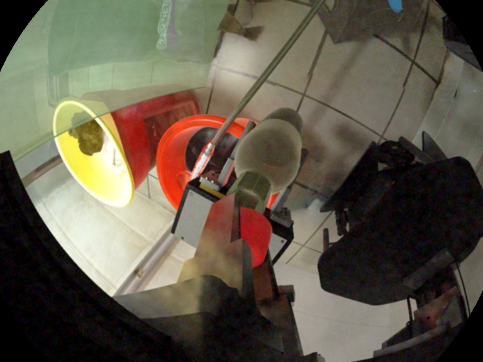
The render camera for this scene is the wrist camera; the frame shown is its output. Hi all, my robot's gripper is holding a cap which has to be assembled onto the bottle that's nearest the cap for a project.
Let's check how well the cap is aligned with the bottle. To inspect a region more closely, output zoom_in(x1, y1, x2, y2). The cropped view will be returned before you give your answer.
zoom_in(200, 140, 310, 250)
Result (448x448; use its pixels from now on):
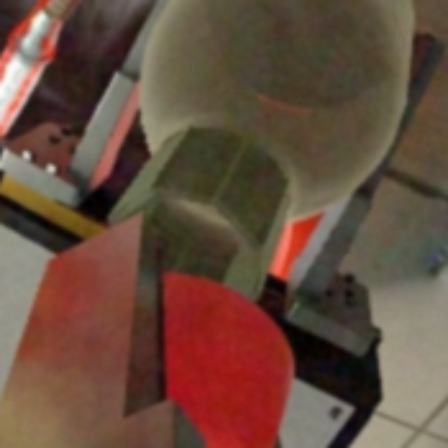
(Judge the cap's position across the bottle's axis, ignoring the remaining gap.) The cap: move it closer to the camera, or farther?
Closer
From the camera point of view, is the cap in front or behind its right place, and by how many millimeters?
Behind, 8 mm
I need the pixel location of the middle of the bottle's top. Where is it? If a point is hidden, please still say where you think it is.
(183, 258)
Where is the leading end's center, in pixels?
(194, 345)
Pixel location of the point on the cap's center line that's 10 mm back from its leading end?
(173, 392)
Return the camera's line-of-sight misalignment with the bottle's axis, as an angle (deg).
42
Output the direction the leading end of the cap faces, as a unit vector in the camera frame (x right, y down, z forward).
[0.32, -0.51, 0.80]
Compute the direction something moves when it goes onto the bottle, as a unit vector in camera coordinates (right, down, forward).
[0.31, -0.50, 0.81]
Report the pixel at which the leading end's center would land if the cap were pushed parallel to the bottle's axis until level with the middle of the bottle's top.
(208, 313)
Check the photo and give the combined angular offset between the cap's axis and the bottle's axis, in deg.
1
